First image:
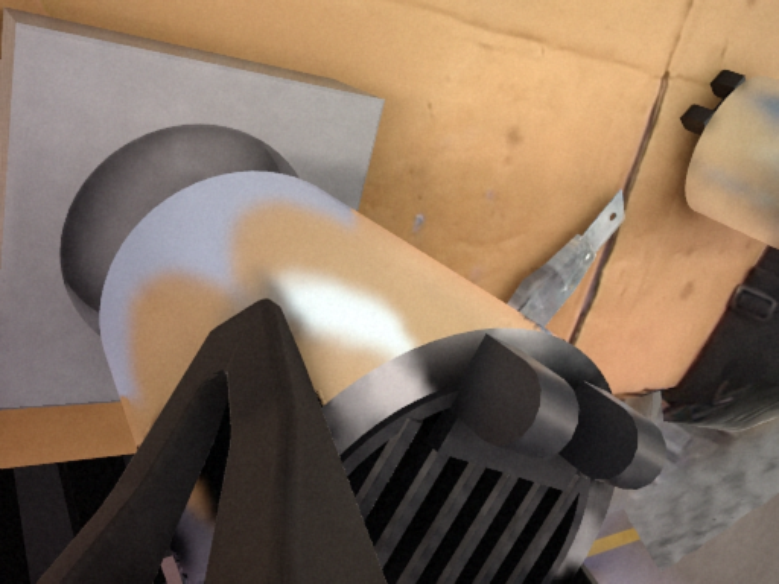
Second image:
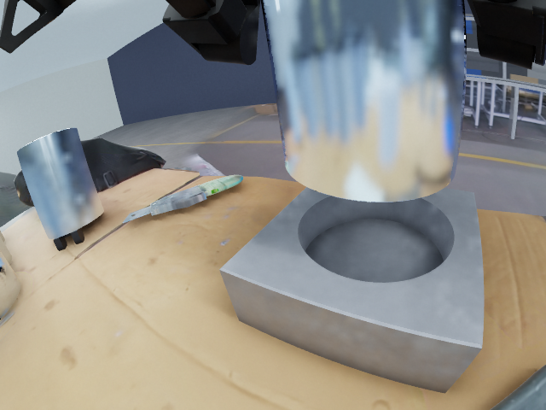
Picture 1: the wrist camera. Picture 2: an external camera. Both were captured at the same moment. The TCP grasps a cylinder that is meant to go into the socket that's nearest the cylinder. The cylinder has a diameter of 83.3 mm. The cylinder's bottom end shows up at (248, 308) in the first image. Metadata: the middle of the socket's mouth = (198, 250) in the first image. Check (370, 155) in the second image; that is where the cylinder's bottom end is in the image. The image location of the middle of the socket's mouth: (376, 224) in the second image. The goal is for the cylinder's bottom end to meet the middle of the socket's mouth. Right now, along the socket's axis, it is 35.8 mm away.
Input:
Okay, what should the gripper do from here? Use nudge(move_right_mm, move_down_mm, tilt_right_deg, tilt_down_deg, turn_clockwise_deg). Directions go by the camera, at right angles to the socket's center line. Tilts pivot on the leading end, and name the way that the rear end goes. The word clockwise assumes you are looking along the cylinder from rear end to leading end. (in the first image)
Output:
nudge(-3.8, -5.4, 2, 4, 0)
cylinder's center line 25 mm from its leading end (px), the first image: (277, 343)
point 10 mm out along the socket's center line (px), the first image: (207, 262)
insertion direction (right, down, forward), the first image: [-0.50, -0.41, 0.76]
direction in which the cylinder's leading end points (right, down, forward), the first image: [-0.48, -0.37, 0.80]
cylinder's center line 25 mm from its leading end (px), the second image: (370, 104)
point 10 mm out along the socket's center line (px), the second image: (377, 207)
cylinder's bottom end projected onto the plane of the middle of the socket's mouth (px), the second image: (369, 218)
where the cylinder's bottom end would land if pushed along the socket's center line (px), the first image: (211, 262)
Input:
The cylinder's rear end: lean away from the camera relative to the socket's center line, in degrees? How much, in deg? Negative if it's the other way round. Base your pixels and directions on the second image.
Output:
-3
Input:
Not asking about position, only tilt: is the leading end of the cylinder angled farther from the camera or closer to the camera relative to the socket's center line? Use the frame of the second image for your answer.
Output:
farther
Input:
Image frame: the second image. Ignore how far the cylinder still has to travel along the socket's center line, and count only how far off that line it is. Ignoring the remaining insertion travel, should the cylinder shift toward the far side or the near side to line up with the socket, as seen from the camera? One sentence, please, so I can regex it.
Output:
It should shift toward the near side.
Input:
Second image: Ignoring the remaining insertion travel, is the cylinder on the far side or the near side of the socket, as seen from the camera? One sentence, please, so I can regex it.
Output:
It is on the far side.
